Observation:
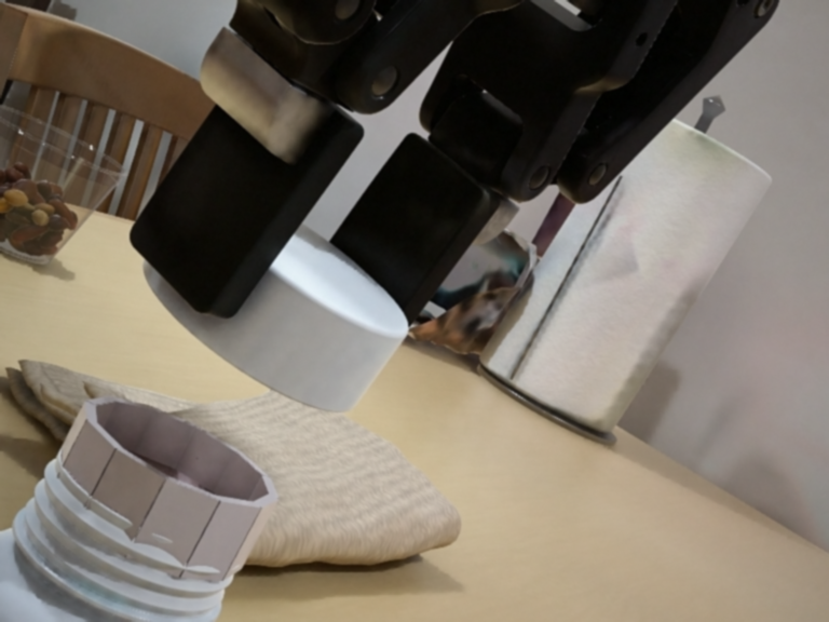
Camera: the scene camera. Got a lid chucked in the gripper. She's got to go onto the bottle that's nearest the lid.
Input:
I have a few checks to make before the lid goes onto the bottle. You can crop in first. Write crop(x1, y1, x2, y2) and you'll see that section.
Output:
crop(0, 150, 430, 580)
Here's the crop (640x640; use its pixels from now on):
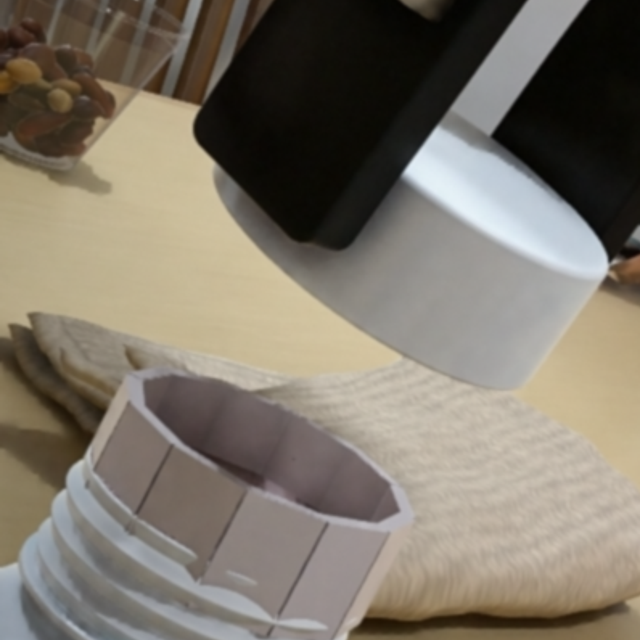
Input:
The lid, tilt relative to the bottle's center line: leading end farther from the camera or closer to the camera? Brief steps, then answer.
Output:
Leading end at (374, 271)
10 mm back along its center line: (423, 203)
If it were straight, that would be at (414, 195)
The difference has a component of 1.2 px closer to the camera
At about 1.23 px/mm, that's 1.2 / 1.23 = 1.0 mm
Its upper end leans asin(1.0 / 10) = 6° that way, so its leading end points farther from the camera
=> Farther
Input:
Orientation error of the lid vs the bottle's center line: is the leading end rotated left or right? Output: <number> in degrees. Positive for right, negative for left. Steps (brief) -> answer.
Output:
Leading end at (374, 271)
10 mm back along its center line: (423, 203)
If it were straight, that would be at (414, 195)
The difference has a component of 11.2 px right
At about 8.68 px/mm, that's 11.2 / 8.68 = 1.3 mm
Its upper end leans asin(1.3 / 10) = 7° that way, so its leading end points left
=> -7
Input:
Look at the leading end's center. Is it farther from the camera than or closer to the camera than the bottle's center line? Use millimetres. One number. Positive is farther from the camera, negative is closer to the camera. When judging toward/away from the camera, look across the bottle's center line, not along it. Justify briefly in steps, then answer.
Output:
Leading end at (374, 271), bottle at (272, 445)
Gap along the axis ≈ 25.2 mm
Pushed straight on, it lands at (277, 457)
Its miss has a component of 8.5 px closer to the camera
Scale that way ≈ 2.42 px/mm
Offset = 8.5 / 2.42 = 3.5 mm
=> -3.5
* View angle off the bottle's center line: 74°
